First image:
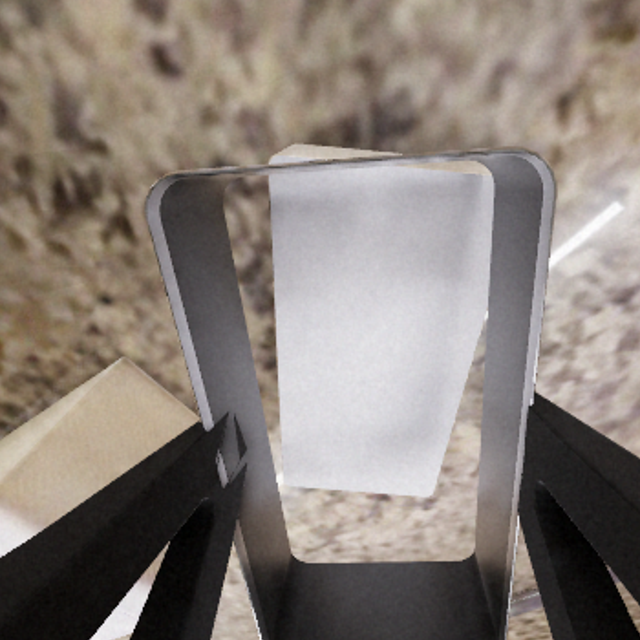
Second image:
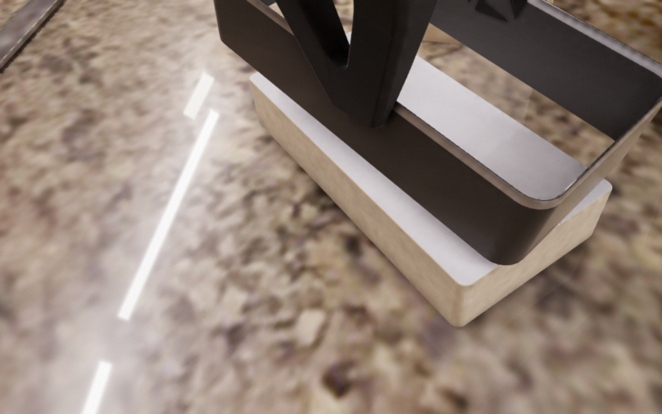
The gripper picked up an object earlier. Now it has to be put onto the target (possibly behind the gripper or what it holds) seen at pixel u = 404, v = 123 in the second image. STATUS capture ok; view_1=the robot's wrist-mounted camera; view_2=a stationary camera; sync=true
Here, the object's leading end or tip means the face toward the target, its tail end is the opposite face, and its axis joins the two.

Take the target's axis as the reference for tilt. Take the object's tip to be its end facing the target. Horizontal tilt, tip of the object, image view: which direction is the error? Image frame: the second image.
Left

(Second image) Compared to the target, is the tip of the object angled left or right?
Left.

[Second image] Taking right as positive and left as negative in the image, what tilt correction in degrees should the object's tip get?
7°

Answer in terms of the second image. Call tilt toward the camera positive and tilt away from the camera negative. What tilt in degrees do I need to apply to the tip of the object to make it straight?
+7°

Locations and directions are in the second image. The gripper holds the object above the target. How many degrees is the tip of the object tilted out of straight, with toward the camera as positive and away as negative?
-7°

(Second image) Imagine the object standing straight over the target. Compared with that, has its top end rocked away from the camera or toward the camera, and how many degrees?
Toward the camera, 7 degrees.

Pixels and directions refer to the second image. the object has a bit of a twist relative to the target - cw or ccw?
ccw

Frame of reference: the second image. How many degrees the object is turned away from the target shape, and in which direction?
9° counterclockwise

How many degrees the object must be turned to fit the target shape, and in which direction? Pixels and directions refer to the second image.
9° clockwise
